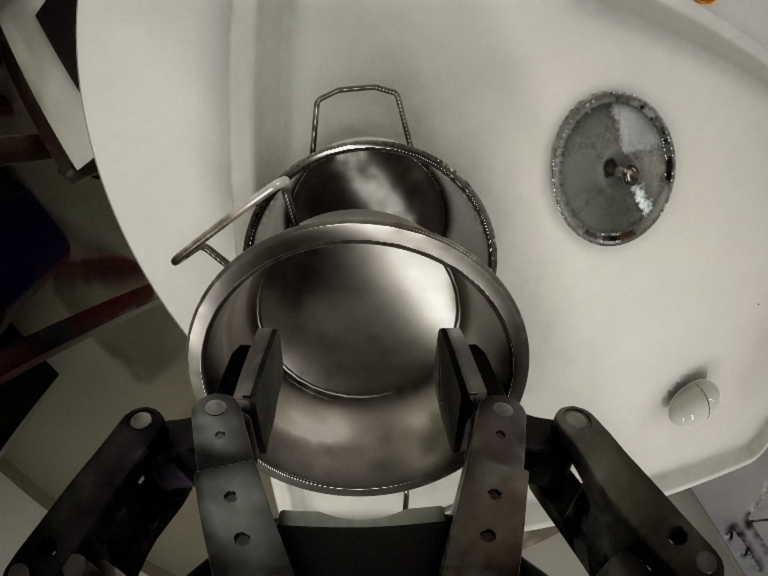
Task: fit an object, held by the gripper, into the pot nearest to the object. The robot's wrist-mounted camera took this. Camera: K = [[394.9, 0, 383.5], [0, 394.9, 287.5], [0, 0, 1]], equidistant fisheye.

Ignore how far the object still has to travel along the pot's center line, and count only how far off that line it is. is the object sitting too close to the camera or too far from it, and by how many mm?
too far from the camera, 16.4 mm
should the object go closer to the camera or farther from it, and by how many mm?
closer to the camera, 16.4 mm
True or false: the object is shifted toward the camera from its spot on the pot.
False
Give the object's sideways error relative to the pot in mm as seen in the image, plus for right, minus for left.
-5.1 mm
